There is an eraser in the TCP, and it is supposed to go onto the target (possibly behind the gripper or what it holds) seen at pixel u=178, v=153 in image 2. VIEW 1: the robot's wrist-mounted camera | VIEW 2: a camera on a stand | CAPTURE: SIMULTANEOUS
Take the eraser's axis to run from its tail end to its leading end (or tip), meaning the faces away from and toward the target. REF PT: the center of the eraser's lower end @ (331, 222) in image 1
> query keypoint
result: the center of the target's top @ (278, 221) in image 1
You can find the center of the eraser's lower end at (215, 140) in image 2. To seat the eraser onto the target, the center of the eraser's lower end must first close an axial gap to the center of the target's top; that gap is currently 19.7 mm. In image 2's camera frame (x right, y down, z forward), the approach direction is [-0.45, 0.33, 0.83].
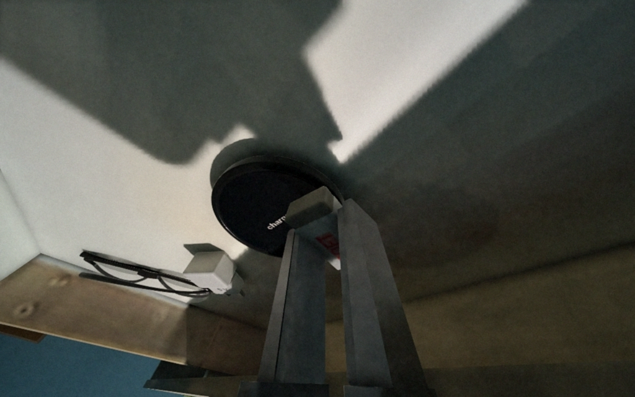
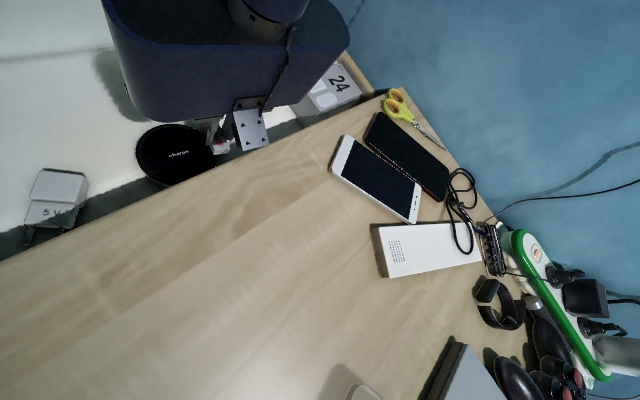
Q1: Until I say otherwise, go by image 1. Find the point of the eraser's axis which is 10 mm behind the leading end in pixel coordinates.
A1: (330, 238)

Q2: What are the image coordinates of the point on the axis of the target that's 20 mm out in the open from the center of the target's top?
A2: (269, 247)

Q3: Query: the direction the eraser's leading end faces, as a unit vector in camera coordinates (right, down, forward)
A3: [0.10, -0.59, 0.80]

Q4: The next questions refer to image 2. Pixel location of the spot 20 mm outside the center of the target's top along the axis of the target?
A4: (178, 145)

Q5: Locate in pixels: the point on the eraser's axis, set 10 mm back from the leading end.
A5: (216, 136)

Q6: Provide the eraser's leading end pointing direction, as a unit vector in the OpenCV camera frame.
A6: [-0.47, 0.38, 0.80]

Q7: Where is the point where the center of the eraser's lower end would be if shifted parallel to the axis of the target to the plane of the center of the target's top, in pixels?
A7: (213, 148)

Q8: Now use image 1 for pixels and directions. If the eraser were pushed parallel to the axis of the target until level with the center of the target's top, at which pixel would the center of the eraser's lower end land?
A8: (333, 196)

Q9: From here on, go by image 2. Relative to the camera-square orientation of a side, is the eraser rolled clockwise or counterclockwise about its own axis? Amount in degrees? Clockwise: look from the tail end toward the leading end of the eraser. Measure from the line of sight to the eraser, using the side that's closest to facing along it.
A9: 29 deg counterclockwise

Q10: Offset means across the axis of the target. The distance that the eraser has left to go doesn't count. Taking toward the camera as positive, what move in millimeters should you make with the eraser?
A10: 15 mm

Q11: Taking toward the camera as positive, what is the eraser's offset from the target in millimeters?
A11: -15 mm

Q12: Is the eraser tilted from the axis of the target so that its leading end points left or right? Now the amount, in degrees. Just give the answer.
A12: 1 deg left

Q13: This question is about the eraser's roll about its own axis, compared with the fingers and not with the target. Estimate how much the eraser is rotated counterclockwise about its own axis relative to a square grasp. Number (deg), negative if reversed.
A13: -3

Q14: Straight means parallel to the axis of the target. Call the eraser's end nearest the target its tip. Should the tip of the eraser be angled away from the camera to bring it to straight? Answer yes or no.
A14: yes

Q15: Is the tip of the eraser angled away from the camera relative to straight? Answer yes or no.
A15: no

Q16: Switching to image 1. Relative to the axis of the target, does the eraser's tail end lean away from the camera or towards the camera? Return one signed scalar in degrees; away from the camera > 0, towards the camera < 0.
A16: -4

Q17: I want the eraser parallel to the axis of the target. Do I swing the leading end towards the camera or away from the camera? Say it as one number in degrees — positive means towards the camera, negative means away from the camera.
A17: 4
